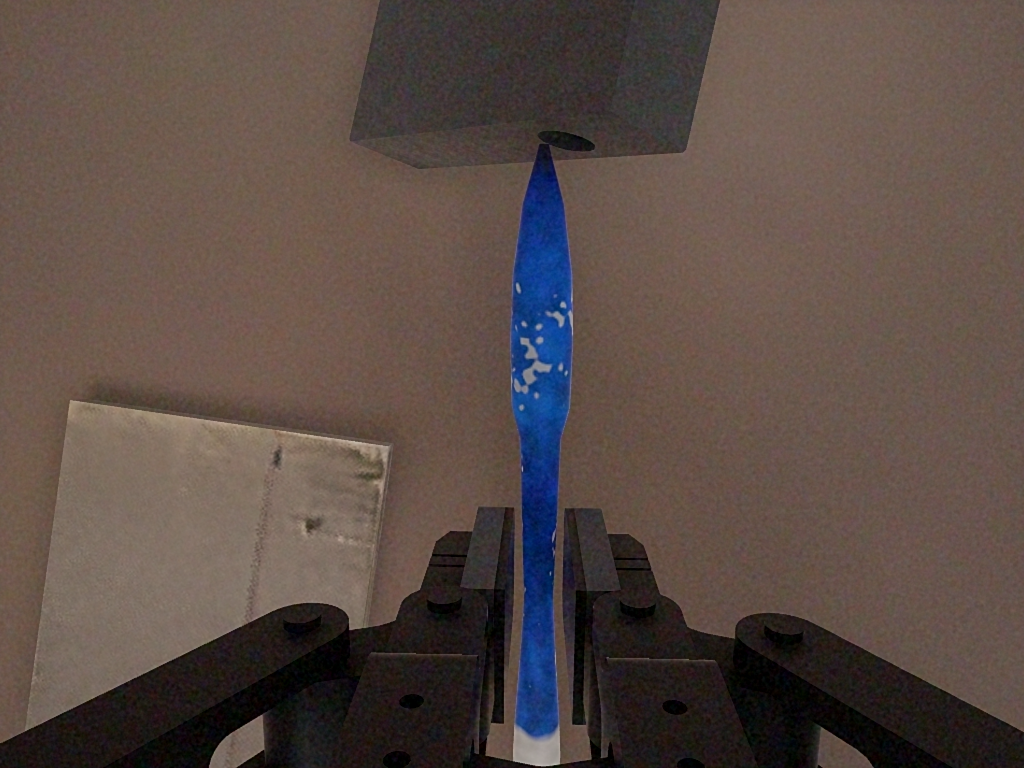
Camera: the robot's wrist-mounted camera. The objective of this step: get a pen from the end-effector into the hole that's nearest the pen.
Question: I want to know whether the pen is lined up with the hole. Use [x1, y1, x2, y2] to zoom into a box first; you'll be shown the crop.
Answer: [420, 30, 700, 310]
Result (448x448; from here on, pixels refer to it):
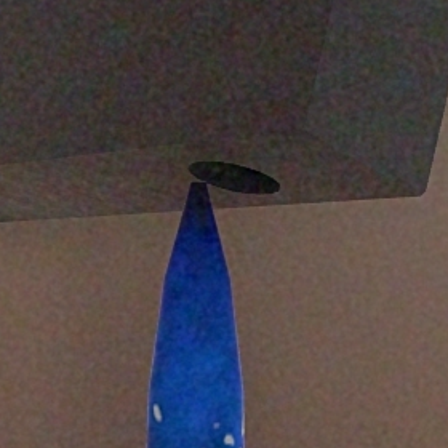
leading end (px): (198, 181)
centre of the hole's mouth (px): (234, 178)
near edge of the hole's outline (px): (237, 164)
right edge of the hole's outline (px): (280, 188)
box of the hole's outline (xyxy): [188, 161, 280, 194]
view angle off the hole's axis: 74 deg
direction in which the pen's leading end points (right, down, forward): [0.01, -0.97, -0.24]
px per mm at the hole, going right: 9.4
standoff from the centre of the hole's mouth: 2 mm
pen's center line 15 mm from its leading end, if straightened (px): (167, 320)
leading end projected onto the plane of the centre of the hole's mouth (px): (201, 165)
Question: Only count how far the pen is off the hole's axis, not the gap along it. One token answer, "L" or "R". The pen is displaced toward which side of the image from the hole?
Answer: L
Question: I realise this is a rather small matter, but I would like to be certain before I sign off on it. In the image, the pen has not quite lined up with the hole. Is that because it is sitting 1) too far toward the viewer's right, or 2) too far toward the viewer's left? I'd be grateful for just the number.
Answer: 2
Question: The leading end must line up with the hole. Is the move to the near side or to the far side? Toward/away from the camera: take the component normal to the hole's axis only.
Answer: far side
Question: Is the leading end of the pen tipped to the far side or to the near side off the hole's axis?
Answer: near side
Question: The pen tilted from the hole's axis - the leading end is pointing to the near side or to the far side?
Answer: near side
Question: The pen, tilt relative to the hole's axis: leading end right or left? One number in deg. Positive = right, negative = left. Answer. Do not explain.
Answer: -12
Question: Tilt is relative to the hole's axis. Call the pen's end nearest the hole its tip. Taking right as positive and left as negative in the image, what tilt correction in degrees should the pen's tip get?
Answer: 12°
